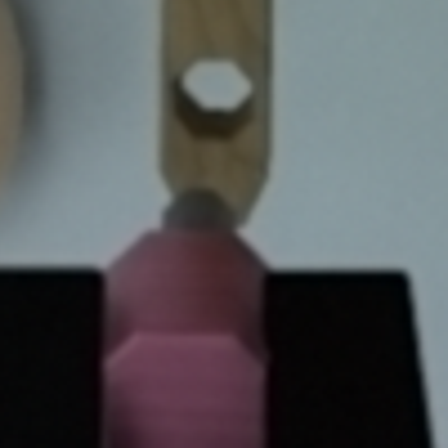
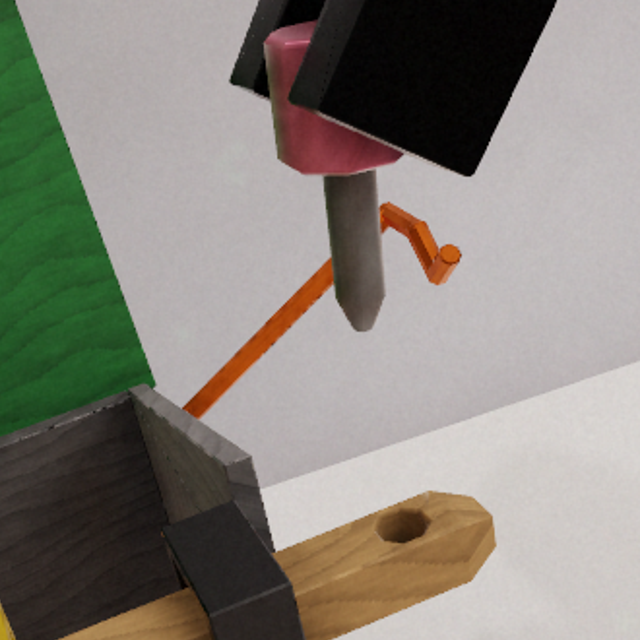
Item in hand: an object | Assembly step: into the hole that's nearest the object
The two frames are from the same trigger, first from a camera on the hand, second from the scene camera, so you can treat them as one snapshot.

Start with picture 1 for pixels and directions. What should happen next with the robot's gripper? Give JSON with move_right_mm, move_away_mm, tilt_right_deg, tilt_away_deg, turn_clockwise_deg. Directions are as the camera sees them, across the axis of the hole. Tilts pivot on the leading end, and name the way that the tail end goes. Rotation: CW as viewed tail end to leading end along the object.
{"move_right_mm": -0.5, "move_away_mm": 0.3, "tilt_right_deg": -3, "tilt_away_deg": -5, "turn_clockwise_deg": 0}
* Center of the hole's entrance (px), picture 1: x=214, y=99
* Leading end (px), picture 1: x=201, y=202
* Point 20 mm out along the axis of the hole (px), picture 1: x=199, y=174
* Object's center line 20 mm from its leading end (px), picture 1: x=191, y=340
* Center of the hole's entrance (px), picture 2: x=401, y=524
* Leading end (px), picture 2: x=363, y=329
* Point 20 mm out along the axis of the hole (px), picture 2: x=377, y=384
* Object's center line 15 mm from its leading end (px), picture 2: x=351, y=196
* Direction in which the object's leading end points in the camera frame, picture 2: [0.15, 0.87, 0.48]
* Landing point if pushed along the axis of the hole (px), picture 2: x=397, y=523
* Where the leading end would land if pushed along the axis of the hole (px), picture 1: x=221, y=97
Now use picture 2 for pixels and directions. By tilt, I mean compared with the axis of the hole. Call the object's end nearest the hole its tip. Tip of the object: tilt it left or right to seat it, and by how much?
Right by 4°
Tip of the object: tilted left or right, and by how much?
Left by 4°
